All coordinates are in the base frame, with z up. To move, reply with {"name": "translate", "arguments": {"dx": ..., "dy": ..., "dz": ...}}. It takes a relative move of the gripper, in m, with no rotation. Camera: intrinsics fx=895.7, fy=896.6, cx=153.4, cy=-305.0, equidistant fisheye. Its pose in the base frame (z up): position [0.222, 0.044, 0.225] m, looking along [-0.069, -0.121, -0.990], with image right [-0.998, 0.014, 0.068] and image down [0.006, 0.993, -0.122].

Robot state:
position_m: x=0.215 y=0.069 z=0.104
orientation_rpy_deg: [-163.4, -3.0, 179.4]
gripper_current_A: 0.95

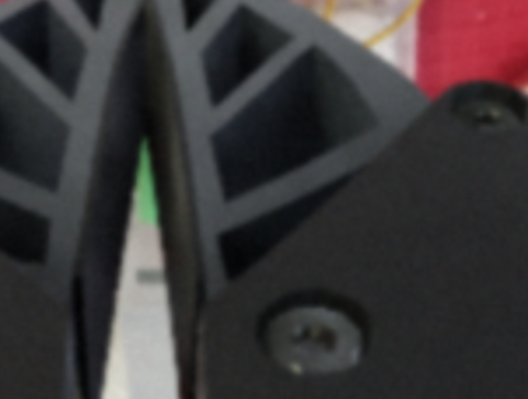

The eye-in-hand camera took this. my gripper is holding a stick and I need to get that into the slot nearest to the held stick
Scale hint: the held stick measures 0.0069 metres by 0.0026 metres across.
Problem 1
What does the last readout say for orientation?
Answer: [-163.4, -3.0, 179.4]

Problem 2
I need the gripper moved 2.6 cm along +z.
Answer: {"name": "translate", "arguments": {"dx": 0.000, "dy": 0.000, "dz": 0.026}}

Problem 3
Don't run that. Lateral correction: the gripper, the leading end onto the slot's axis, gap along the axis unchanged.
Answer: {"name": "translate", "arguments": {"dx": 0.000, "dy": 0.005, "dz": 0.008}}
